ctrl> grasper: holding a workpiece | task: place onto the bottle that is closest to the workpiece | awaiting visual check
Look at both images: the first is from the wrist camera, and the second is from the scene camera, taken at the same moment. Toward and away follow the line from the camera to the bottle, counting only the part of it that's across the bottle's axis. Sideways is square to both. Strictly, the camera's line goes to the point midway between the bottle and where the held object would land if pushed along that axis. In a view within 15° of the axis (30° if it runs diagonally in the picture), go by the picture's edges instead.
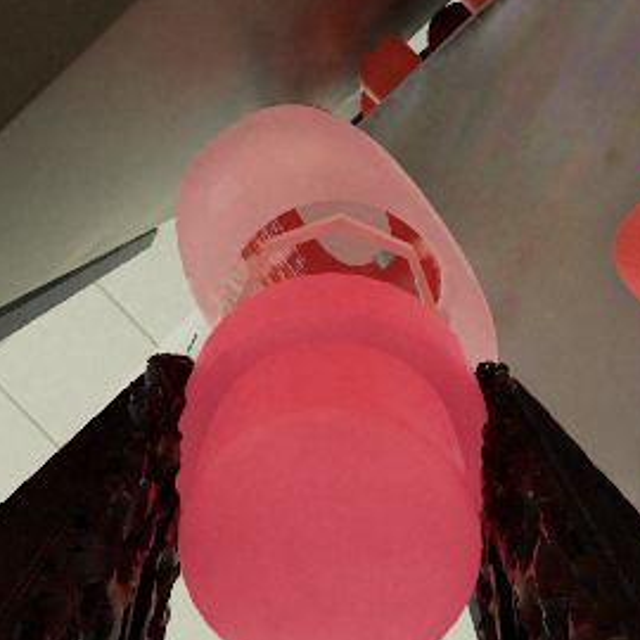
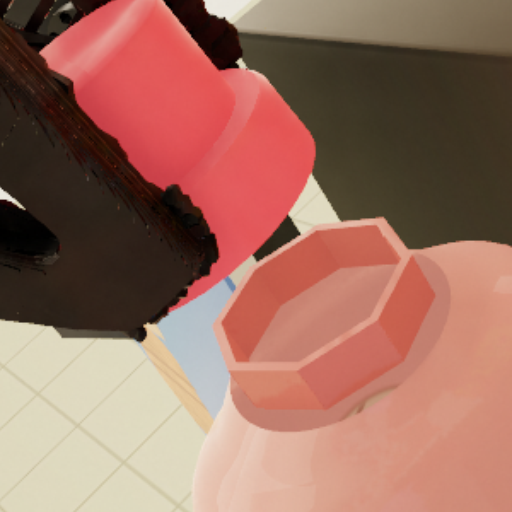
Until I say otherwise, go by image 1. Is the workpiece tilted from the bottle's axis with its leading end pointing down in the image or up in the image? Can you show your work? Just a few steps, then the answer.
Leading end at (332,416)
20 mm back along its center line: (330,509)
If it were straight, that would be at (332,487)
The difference has a component of 23.2 px down in the image
At about 10.02 px/mm, that's 23.2 / 10.02 = 2.3 mm
Its tail end leans asin(2.3 / 20) = 7° that way, so its leading end points up in the image
Answer: Up
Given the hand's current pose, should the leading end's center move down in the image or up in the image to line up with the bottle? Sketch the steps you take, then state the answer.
Leading end at (332,416), bottle at (336,325)
Gap along the axis ≈ 16.3 mm
Pushed straight on, it lands at (332,377)
Its miss has a component of 52.0 px down in the image
Scale that way ≈ 6.98 px/mm
Offset = 52.0 / 6.98 = 7.4 mm
Answer: Up
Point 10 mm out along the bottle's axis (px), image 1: (336,343)
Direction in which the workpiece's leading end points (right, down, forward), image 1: [0.01, -0.15, 0.99]
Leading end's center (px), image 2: (199,219)
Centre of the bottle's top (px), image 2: (308,290)
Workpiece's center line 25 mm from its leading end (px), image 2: (71,73)
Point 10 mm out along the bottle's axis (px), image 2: (273,236)
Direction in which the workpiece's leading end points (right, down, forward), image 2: [0.55, 0.68, 0.48]
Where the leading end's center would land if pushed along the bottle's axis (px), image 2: (261,305)
